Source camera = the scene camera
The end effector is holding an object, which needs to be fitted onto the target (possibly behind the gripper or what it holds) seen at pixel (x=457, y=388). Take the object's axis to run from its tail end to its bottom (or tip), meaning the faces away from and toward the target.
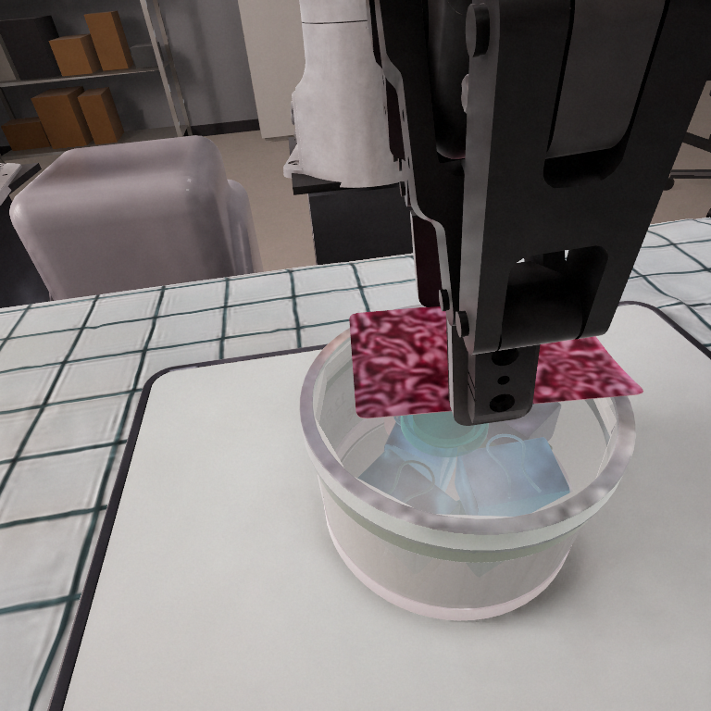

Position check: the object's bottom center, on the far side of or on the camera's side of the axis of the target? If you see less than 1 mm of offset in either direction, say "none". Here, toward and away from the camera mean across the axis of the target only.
far side
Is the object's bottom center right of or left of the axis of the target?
right
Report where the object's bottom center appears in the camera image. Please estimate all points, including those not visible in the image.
[477, 355]
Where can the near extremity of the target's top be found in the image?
[438, 532]
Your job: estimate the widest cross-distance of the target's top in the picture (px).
339
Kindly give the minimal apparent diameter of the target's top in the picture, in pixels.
229
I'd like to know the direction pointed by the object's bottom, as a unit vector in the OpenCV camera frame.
[0.05, 0.78, 0.63]
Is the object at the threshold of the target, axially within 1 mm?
yes
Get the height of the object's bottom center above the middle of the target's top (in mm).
1
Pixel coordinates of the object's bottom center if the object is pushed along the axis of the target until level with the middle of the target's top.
[477, 357]
